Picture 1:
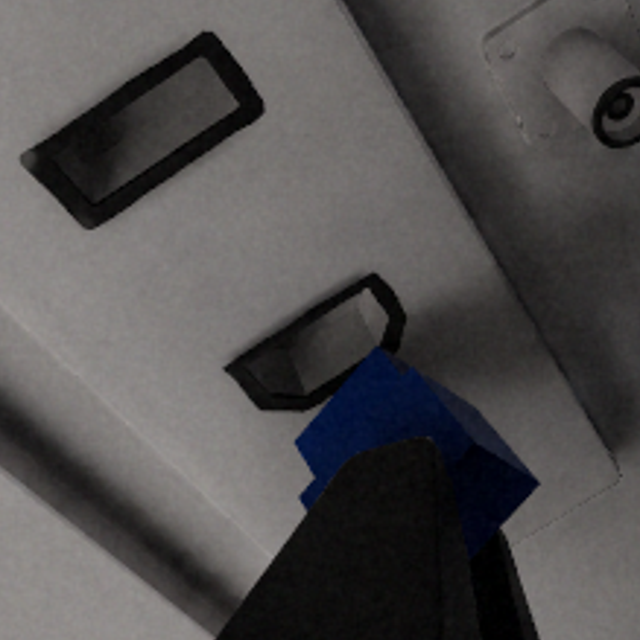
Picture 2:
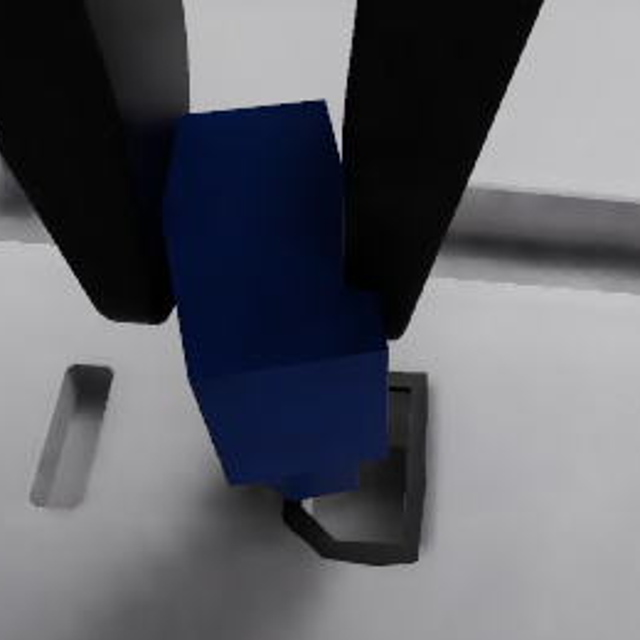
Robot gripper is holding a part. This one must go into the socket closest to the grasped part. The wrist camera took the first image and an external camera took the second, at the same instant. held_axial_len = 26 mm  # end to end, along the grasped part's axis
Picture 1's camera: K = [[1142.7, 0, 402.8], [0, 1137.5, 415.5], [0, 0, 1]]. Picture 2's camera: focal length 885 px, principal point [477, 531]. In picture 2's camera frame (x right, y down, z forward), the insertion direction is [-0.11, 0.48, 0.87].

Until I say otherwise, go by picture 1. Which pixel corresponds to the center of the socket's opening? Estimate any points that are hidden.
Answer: [325, 352]
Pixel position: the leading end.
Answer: [356, 407]
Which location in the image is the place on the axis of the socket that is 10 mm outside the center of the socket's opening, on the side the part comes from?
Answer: [345, 399]
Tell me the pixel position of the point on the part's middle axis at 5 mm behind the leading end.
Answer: [372, 428]
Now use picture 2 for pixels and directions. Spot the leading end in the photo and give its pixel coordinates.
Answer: [296, 417]
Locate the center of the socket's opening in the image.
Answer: [357, 458]
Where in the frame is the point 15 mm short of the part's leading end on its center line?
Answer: [279, 323]
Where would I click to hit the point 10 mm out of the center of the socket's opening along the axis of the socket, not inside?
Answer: [356, 397]
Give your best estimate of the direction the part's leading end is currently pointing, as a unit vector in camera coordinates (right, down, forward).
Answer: [-0.10, 0.36, 0.93]
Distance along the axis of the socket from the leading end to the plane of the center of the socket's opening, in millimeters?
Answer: 5.9 mm
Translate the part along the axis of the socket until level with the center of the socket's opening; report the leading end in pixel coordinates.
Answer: [300, 452]
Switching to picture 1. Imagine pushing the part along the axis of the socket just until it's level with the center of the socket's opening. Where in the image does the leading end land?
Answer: [344, 379]
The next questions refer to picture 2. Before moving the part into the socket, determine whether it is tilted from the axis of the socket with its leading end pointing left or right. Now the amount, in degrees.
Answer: 1° right
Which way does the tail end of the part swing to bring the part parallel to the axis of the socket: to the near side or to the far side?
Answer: far side
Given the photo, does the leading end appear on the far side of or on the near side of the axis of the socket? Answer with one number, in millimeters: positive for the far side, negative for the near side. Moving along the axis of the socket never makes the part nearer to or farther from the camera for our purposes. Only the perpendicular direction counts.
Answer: 1.0
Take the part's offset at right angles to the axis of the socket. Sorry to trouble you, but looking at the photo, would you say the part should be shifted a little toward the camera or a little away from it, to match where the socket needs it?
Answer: toward
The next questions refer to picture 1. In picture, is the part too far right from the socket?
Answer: Yes
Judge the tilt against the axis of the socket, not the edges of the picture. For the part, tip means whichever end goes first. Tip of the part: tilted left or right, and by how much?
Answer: Left by 7°
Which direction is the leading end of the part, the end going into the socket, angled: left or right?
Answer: left
